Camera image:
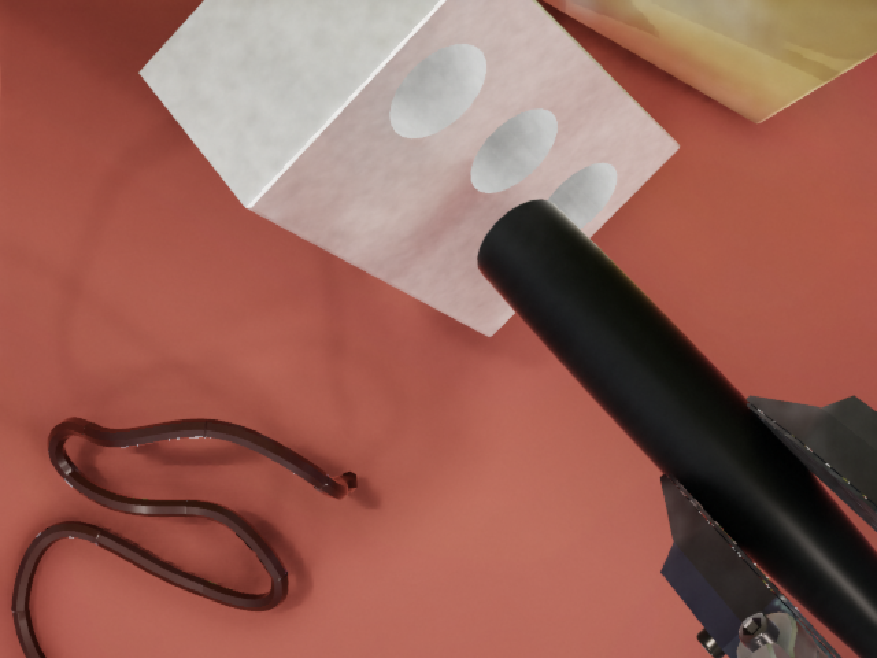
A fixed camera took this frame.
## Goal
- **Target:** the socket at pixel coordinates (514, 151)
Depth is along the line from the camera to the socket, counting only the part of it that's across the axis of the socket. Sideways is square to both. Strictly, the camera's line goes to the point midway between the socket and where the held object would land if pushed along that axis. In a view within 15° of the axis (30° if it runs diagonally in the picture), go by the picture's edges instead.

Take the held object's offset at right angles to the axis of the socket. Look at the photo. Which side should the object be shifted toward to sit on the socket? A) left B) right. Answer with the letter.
B
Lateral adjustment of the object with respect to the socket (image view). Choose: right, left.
Right
